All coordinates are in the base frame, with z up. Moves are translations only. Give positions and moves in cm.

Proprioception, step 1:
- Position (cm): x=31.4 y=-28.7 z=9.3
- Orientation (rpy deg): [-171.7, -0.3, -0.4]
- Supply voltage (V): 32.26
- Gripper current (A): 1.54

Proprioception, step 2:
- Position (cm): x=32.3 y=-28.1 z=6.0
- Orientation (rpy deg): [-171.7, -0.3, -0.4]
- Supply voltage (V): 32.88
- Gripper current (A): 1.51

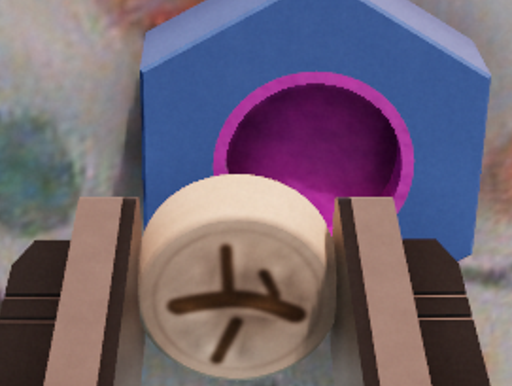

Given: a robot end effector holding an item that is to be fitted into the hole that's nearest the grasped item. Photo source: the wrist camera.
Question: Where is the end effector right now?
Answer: x=32.3 y=-28.1 z=6.0
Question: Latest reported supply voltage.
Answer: 32.88 V
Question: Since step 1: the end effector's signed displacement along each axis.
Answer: x=0.9 y=0.6 z=-3.3
